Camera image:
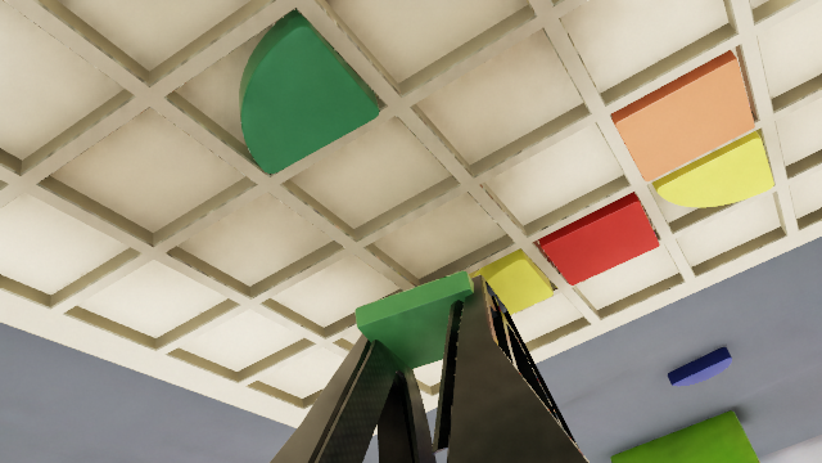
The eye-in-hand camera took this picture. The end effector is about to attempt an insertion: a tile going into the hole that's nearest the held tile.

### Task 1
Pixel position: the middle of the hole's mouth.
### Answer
[442, 245]
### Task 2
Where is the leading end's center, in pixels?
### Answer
[428, 315]
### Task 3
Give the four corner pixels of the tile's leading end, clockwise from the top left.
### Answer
[353, 307], [465, 268], [497, 322], [396, 355]
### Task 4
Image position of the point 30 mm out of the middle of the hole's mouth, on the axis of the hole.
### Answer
[477, 361]
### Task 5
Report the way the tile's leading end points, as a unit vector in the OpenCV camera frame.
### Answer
[-0.16, -0.78, 0.61]
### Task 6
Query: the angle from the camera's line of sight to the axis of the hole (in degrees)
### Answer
56°
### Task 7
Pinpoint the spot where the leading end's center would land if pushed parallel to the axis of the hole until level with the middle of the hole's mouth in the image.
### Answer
[412, 257]
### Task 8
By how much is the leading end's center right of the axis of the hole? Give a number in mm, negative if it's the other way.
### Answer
-7.4
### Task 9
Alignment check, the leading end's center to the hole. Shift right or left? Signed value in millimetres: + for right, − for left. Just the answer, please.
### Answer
+7.4
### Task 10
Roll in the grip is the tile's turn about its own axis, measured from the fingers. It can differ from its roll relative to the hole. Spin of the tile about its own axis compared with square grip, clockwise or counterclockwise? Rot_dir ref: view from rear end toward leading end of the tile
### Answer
Clockwise
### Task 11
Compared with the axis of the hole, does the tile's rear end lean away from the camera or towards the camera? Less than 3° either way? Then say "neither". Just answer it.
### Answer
neither
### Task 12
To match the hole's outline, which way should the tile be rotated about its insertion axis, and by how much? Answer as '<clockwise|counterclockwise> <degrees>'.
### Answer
counterclockwise 10
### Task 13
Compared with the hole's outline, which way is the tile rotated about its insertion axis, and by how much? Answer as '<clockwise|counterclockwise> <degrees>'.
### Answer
clockwise 10
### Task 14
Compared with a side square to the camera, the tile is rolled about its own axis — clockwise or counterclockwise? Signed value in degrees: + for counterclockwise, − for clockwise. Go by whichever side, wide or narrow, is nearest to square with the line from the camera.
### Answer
+13
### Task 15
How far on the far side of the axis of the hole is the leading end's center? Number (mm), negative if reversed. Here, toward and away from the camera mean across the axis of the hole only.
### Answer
+1.5
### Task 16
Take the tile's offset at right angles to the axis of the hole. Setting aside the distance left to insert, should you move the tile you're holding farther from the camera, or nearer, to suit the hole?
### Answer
Nearer
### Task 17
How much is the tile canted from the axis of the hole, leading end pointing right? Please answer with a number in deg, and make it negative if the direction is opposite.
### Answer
+3
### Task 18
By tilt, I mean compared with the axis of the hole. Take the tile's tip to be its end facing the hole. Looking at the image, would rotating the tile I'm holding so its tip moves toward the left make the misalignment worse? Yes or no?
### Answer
No
